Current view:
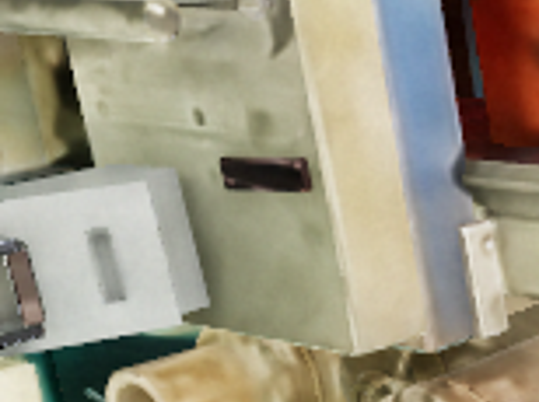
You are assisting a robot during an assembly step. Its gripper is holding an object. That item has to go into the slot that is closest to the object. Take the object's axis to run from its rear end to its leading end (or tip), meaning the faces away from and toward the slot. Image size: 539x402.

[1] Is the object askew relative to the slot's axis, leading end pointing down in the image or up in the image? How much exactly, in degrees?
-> Hard to tell from this view: probably between 24 degrees up and 6 degrees down. A closer look or another angle would help.
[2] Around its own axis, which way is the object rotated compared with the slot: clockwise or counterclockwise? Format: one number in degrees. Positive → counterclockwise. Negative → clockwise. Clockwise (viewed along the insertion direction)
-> 0
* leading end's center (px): (23, 284)
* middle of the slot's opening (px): (23, 279)
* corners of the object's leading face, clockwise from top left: (2, 248), (24, 245), (44, 318), (23, 322)
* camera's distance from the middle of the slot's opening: 97.6 cm
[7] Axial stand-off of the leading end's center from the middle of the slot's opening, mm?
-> Unclear when looking along the axis: roughly 0 to 85 mm. A side view would help.
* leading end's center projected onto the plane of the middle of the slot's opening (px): (24, 280)
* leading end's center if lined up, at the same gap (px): (22, 283)
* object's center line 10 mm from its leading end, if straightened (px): (23, 287)
